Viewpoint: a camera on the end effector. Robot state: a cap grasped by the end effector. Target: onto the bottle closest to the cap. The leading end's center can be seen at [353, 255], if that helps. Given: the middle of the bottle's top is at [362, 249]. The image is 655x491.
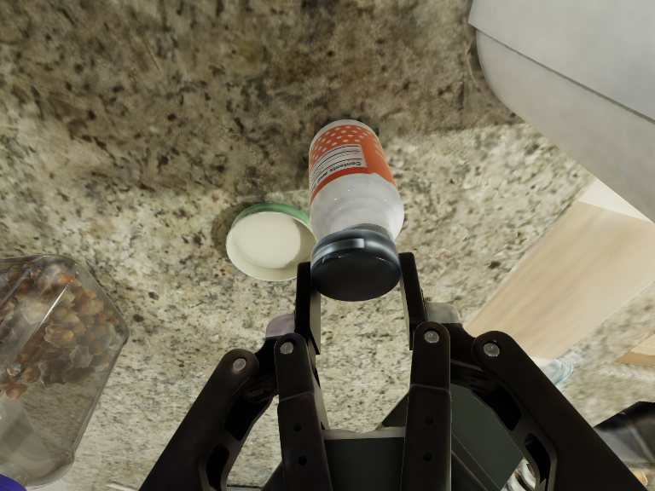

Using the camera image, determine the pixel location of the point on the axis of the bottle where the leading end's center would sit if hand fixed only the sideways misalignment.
[363, 257]
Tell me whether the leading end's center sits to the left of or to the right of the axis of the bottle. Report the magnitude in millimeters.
Left, 4.5 mm
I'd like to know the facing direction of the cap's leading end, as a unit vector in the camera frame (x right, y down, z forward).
[0.00, -0.80, 0.60]
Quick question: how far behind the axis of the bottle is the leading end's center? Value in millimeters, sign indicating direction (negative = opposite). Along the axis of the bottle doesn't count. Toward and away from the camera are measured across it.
-2.2
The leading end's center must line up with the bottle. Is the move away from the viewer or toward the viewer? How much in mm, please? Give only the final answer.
Away, 2.2 mm
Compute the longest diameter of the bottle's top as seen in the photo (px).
66 px
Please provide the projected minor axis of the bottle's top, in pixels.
49 px
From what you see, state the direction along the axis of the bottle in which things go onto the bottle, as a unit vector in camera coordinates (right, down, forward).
[-0.05, -0.65, 0.76]
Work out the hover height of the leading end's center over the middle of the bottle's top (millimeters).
5.8 mm
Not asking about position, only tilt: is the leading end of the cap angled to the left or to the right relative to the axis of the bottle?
Right
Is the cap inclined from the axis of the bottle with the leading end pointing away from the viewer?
No
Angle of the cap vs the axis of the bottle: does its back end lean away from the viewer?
Yes
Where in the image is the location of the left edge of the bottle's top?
[329, 254]
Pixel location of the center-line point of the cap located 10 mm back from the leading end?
[354, 273]
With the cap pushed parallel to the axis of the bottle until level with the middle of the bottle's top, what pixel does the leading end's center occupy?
[352, 247]
